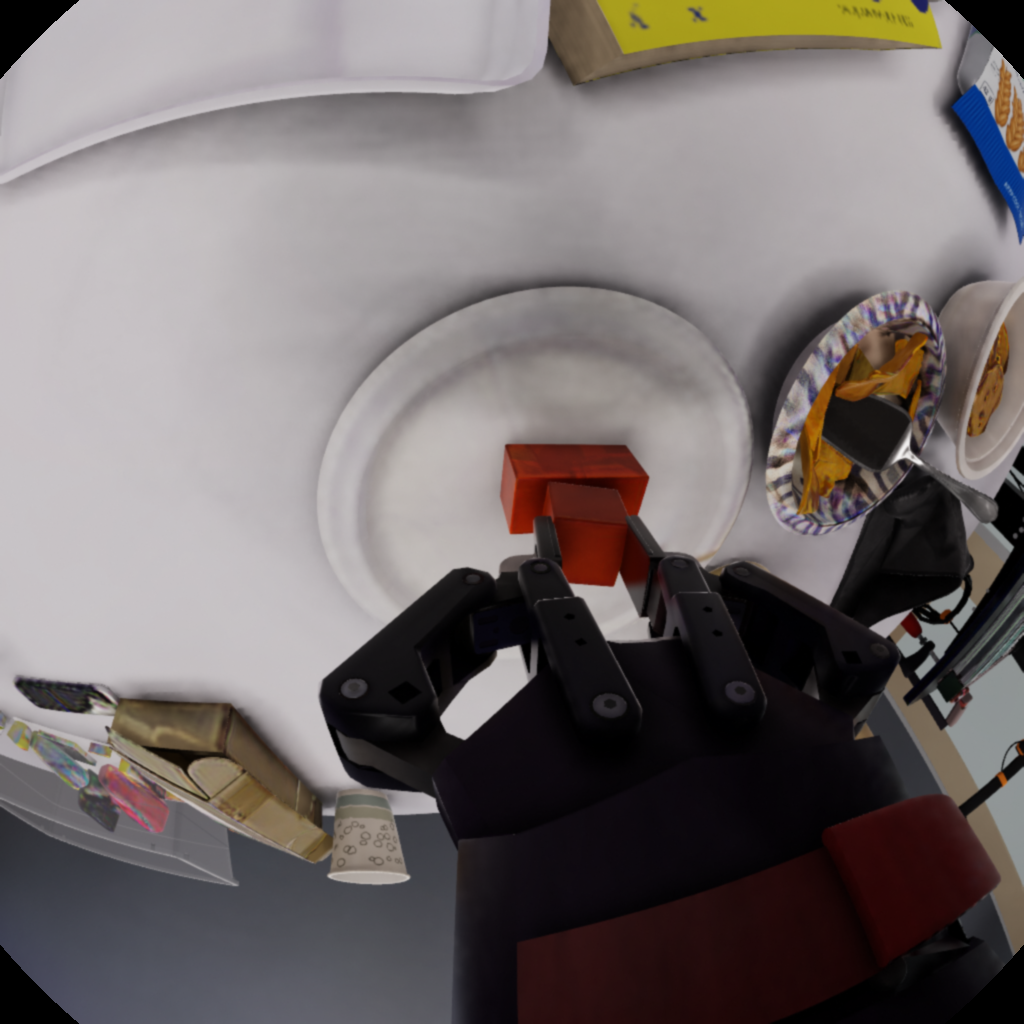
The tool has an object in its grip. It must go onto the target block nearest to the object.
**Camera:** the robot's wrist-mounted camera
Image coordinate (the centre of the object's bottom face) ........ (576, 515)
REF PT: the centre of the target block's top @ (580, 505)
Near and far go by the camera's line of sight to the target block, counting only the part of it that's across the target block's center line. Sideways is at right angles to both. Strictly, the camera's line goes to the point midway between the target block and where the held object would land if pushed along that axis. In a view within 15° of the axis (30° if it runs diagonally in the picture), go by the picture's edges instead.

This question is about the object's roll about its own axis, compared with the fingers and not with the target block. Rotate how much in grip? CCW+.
+7°
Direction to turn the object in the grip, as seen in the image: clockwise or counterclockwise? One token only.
counterclockwise
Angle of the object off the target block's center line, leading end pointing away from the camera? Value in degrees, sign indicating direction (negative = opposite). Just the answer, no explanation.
11
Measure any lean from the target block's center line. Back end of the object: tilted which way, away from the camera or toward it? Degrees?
Toward the camera, 11°
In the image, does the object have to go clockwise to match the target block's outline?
No.
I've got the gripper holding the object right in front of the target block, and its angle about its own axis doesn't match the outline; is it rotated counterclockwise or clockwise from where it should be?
It's rotated 3° clockwise from where it should be.
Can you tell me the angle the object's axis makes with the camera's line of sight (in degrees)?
32 degrees
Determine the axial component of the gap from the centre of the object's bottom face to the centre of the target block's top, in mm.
4.9 mm
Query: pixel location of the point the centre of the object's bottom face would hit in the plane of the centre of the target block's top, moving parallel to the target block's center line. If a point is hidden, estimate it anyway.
(573, 508)
